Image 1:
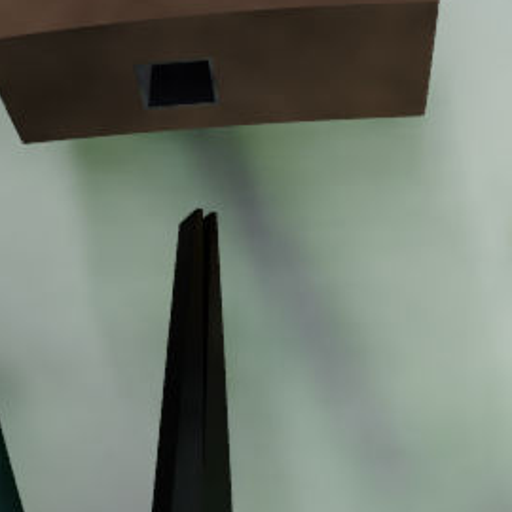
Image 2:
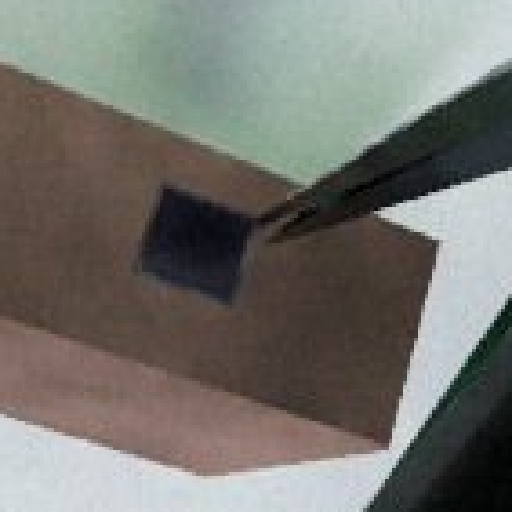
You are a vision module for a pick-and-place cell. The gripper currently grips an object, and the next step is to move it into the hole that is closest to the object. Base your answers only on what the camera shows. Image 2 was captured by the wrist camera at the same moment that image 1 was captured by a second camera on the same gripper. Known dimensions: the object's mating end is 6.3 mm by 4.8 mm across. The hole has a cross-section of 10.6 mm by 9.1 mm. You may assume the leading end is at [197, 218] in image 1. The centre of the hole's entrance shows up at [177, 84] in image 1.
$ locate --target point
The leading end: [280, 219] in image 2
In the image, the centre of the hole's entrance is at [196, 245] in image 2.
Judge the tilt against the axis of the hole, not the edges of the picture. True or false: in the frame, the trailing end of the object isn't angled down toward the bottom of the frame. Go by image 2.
True

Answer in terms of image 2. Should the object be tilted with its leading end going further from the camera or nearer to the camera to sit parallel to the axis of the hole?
further

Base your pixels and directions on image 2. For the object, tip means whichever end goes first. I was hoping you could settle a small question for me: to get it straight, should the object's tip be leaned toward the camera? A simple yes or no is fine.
No

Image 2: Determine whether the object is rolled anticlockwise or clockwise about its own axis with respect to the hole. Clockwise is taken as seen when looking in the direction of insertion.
clockwise

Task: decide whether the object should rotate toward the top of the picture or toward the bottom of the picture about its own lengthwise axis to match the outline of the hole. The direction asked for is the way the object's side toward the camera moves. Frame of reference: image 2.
down

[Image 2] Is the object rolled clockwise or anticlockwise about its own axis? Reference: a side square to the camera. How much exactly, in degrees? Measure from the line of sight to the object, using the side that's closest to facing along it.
anticlockwise, 10 degrees

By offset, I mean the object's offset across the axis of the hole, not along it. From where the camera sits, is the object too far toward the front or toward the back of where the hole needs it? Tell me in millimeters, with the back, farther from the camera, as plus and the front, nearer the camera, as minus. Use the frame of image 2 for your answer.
-5.2 mm

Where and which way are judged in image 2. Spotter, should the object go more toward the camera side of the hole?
No
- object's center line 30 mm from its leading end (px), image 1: [193, 452]
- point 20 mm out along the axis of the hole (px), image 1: [172, 189]
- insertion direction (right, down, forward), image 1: [0.02, -0.87, 0.49]
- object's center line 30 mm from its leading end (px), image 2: [463, 135]
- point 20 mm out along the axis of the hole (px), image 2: [289, 214]
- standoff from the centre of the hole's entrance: 27.2 mm
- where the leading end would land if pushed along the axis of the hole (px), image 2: [152, 261]
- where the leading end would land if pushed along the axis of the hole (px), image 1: [200, 67]
